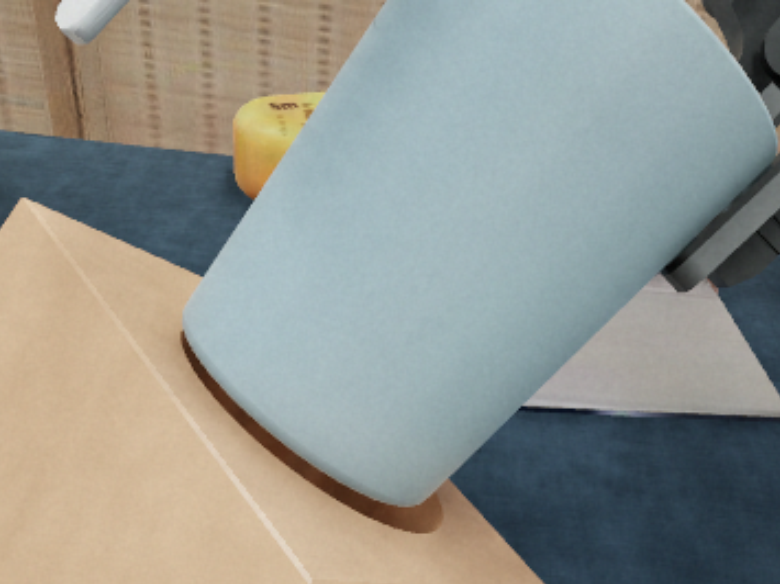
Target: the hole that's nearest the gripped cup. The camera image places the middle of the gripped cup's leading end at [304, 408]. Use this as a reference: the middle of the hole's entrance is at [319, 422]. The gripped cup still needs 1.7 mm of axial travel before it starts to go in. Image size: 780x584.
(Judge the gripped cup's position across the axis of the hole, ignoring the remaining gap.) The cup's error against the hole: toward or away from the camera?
Toward

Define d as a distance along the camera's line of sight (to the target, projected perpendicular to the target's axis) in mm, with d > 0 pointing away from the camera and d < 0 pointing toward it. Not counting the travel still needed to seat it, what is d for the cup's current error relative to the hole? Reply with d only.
-4.4

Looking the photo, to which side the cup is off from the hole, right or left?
Left

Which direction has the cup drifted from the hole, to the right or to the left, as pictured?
It has drifted to the left.

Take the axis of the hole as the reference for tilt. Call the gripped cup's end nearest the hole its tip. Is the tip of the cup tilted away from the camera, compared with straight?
No
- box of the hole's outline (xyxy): [181, 320, 442, 533]
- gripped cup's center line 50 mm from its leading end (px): [453, 229]
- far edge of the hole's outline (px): [342, 391]
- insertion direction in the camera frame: [-0.63, 0.75, 0.19]
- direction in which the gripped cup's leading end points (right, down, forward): [-0.65, 0.75, 0.16]
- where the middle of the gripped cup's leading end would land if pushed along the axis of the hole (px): [299, 414]
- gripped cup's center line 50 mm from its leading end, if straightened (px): [450, 226]
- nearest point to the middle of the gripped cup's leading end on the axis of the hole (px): [323, 416]
